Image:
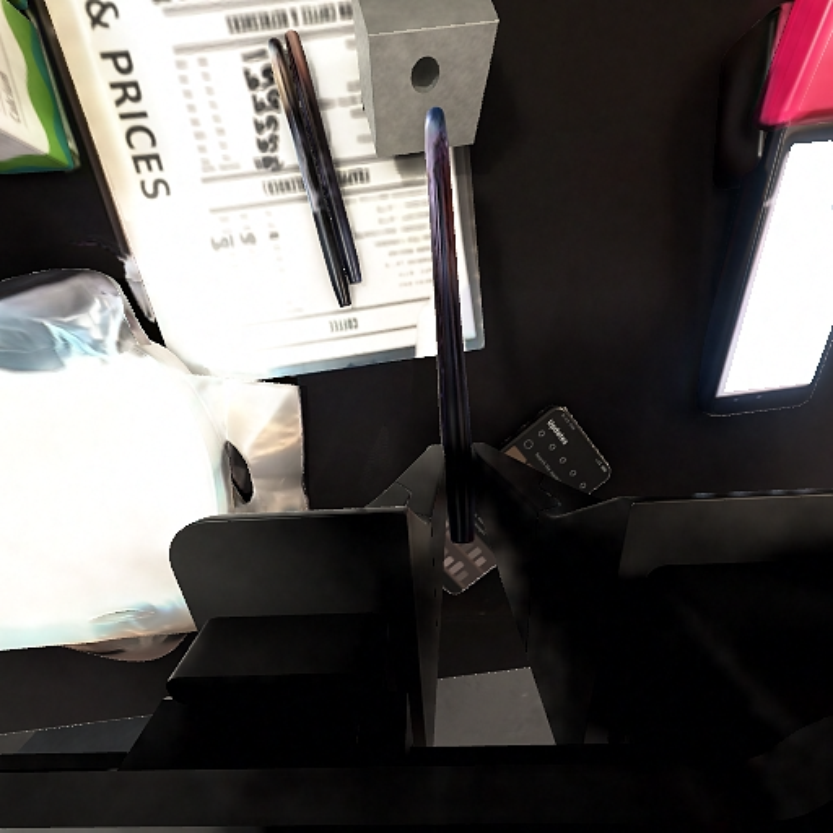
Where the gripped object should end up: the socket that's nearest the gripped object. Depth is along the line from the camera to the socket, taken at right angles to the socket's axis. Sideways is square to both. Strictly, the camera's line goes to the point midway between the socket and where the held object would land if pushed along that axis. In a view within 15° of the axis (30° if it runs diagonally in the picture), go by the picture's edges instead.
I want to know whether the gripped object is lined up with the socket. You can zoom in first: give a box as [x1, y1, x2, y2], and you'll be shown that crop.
[350, 20, 530, 200]
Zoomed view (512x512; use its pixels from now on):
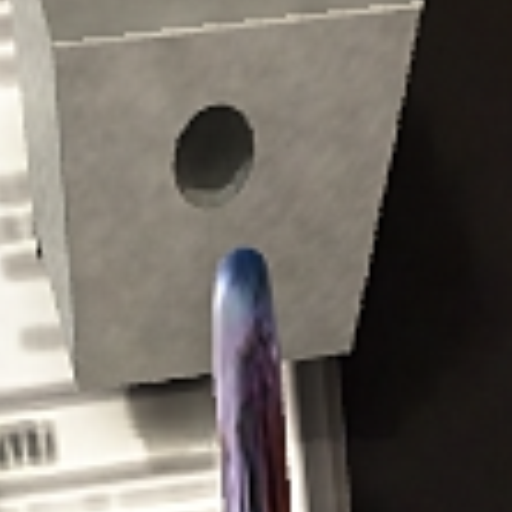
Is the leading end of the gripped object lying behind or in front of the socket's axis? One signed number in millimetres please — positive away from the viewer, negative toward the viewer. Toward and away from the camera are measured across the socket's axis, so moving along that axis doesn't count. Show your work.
Leading end at (242, 274), socket at (213, 159)
Gap along the axis ≈ 25.2 mm
Pushed straight in, it lands at (201, 145)
Its miss has a component of 19.0 px toward the viewer
Scale that way ≈ 7.54 px/mm
Offset = 19.0 / 7.54 = 2.5 mm
Answer: -2.5
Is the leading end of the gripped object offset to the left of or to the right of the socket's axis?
Left
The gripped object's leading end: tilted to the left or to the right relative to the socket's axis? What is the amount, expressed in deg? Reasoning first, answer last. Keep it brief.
Leading end at (242, 274)
30 mm back along its center line: (253, 453)
If it were straight, that would be at (295, 440)
The difference has a component of 44.0 px to the left
At about 7.73 px/mm, that's 44.0 / 7.73 = 5.7 mm
Its back end leans asin(5.7 / 30) = 11° that way, so its leading end points to the right
Answer: Right, 11°
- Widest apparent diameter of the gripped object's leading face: 61 px
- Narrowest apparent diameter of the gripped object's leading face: 53 px
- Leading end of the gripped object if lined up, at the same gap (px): (254, 286)
